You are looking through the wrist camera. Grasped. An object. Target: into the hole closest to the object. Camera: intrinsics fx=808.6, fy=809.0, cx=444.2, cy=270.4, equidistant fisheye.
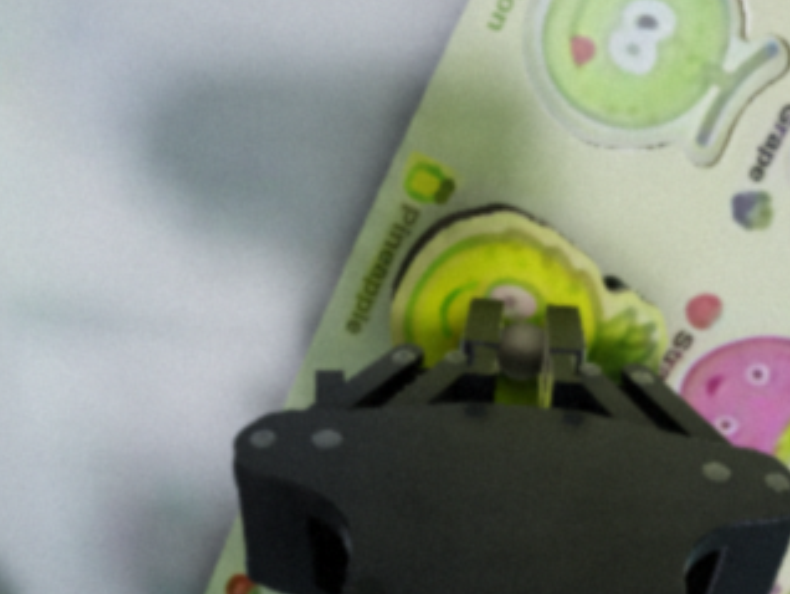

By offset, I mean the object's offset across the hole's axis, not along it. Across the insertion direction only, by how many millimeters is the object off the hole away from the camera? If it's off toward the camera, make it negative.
-1 mm
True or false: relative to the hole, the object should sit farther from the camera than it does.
True
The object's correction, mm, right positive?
-2 mm
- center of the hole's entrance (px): (518, 321)
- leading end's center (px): (528, 335)
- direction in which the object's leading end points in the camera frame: [0.09, -0.23, 0.97]
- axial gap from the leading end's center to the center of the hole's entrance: 13 mm
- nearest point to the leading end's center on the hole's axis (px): (518, 340)
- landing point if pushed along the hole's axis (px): (528, 316)
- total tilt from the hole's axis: 2°
